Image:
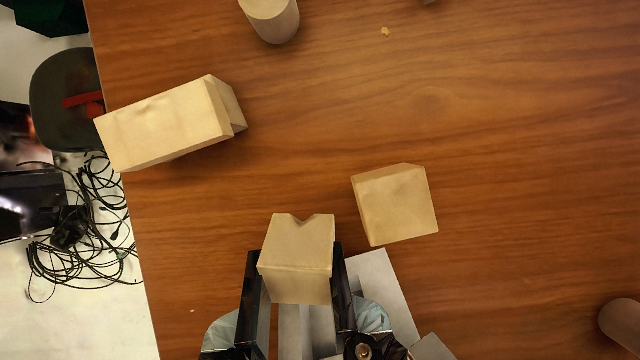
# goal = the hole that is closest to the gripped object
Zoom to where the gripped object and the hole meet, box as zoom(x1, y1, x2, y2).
zoom(240, 160, 440, 360)
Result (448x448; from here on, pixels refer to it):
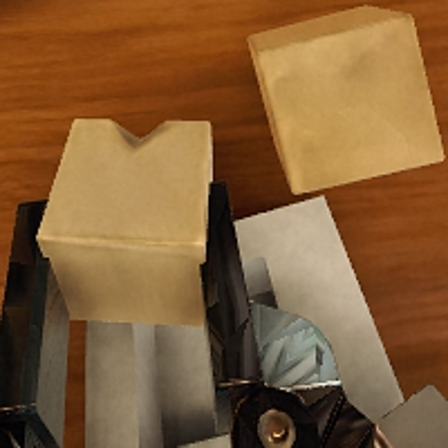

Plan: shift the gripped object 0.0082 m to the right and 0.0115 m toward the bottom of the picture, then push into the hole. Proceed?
No. Swing the gripped object's back end 14 degrees to the left, pivoting on its leading end. Turn it 12 degrees anticlockwise, as seen from its back end. Then make that move, and slide it straight in.

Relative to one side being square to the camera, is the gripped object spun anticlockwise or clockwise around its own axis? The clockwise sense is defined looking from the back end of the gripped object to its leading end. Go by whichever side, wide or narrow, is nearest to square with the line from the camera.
clockwise

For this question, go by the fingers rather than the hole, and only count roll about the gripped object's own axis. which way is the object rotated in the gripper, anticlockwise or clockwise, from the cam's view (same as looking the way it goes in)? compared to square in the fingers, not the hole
clockwise
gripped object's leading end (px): (145,258)
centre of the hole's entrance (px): (208,346)
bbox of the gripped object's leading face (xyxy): [65, 201, 214, 328]
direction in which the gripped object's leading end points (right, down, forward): [0.06, 0.79, 0.61]
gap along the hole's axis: 0.0209 m
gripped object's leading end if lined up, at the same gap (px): (181,304)
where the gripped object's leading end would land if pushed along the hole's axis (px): (174,301)
